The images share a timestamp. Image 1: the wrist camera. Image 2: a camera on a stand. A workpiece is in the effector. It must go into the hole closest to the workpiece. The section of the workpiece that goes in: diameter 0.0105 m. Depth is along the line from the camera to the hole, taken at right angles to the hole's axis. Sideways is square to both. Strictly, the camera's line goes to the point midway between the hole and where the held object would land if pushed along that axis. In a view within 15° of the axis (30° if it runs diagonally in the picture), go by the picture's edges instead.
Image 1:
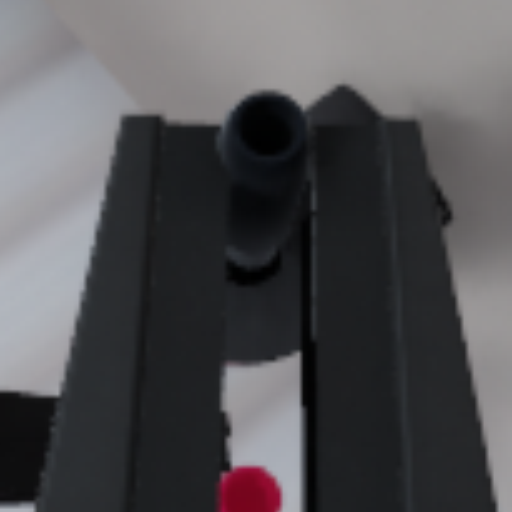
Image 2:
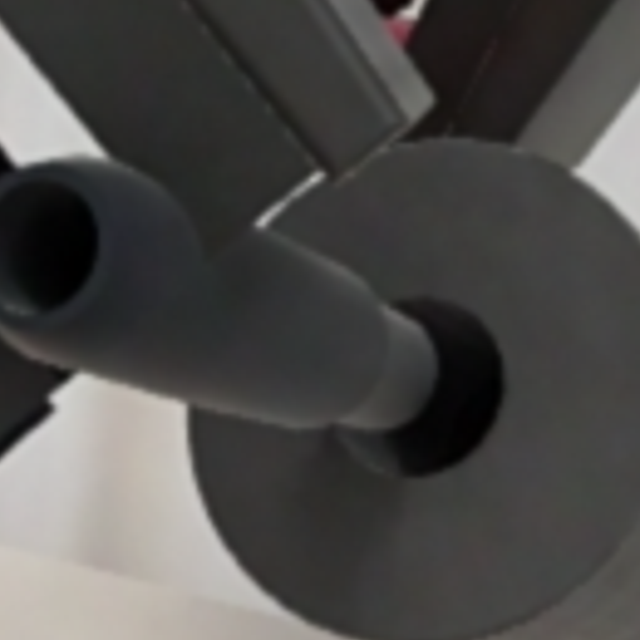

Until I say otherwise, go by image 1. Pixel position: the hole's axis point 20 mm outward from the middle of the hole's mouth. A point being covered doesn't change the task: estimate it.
(250, 225)
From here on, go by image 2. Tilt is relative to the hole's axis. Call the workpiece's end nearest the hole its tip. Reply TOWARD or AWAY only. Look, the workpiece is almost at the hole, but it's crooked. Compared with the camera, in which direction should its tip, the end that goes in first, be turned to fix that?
TOWARD
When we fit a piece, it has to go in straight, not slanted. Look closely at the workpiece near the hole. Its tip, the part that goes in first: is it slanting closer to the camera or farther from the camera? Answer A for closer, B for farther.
B
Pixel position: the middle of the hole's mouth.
(415, 386)
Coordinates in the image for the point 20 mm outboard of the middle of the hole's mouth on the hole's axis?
(295, 319)
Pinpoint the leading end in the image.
(379, 370)
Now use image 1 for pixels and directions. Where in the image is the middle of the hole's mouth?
(246, 242)
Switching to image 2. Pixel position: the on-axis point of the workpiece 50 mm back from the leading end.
(40, 247)
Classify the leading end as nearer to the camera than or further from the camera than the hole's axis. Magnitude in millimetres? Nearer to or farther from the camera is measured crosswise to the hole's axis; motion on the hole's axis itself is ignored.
Further, 0.6 mm
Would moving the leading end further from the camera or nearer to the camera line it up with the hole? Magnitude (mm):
Nearer, 0.6 mm
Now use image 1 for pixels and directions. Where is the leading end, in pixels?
(250, 241)
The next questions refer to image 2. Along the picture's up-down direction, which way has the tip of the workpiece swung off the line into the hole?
Upward
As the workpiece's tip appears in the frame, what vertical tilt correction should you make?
Tip tilted down
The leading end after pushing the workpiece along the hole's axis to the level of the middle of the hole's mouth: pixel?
(406, 386)
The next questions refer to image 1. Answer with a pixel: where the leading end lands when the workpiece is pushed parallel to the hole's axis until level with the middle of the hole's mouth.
(249, 245)
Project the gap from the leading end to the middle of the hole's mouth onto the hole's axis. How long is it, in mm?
5.0 mm
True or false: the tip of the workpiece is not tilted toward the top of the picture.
True
